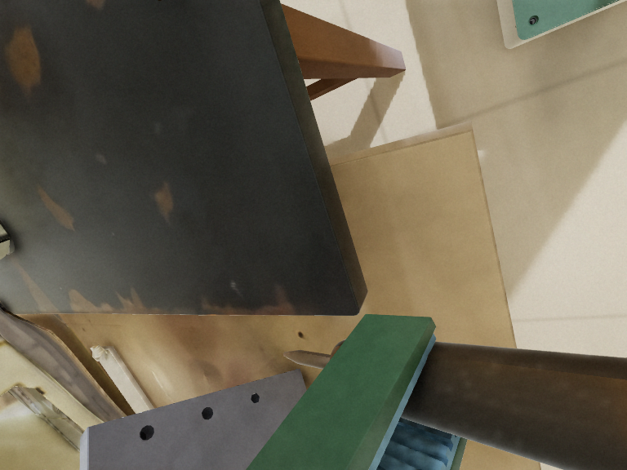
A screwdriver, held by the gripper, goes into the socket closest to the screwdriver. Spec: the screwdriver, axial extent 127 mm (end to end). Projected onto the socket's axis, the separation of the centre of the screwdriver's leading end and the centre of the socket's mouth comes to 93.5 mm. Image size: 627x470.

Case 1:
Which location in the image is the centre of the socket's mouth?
[207, 413]

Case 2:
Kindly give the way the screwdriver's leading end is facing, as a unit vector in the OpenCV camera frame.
[-0.64, 0.18, 0.75]

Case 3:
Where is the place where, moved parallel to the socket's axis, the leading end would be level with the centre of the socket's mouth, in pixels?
[208, 405]

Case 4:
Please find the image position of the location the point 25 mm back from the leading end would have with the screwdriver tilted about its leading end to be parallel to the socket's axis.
[316, 332]

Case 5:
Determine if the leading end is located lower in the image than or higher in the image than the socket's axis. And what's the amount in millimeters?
4.2 mm higher

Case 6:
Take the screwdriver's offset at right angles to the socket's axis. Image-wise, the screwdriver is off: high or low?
High

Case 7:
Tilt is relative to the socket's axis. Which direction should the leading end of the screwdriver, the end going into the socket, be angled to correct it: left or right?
right

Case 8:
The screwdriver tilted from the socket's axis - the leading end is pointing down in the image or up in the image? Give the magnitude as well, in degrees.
24° up

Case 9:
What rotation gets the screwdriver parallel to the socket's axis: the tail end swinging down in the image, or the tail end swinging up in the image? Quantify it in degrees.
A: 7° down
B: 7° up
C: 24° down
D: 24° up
D
